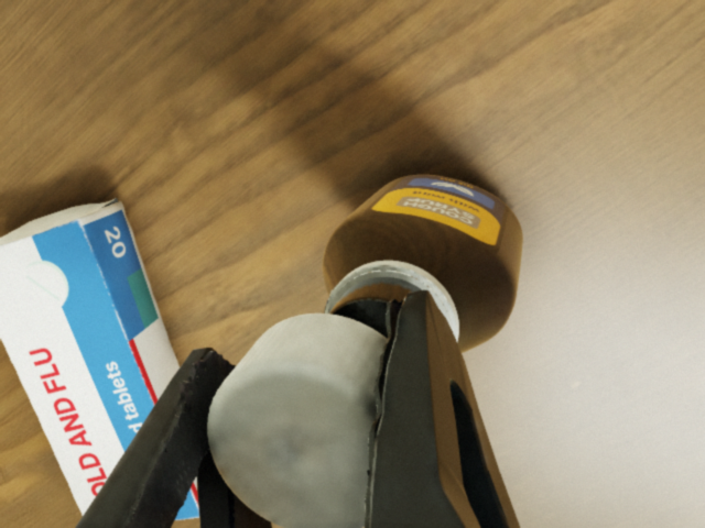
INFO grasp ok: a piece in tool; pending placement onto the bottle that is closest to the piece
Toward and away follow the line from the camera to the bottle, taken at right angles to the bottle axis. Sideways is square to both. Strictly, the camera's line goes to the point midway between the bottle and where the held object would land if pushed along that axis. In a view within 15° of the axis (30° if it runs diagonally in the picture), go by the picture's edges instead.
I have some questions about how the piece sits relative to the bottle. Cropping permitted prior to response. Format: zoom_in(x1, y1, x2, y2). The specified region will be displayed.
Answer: zoom_in(150, 108, 570, 528)
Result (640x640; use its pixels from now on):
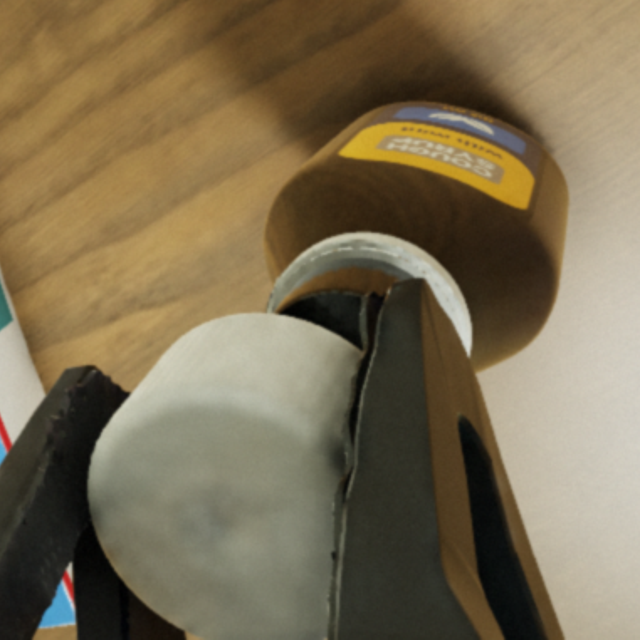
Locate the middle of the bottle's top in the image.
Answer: (342, 378)
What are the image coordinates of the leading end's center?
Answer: (278, 443)
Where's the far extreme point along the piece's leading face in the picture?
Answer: (222, 540)
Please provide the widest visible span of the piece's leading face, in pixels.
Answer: 290
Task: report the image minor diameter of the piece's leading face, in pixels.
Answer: 236
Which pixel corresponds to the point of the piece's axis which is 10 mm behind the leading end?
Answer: (246, 496)
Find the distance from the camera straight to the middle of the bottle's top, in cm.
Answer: 15.7 cm
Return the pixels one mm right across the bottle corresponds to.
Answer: 7.6
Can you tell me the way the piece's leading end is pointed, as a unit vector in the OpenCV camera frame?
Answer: [0.28, -0.36, 0.89]
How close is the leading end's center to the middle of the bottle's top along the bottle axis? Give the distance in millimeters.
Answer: 32.0 mm
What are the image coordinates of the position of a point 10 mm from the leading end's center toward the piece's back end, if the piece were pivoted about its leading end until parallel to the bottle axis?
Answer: (250, 489)
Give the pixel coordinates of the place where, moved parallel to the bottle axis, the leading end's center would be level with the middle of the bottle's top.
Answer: (344, 333)
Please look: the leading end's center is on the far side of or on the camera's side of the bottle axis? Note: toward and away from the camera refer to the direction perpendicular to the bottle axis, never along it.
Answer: camera's side
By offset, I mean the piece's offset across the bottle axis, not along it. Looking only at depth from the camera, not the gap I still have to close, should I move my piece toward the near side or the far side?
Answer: Toward the far side.
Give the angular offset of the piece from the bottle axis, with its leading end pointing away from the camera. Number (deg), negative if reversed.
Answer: -5
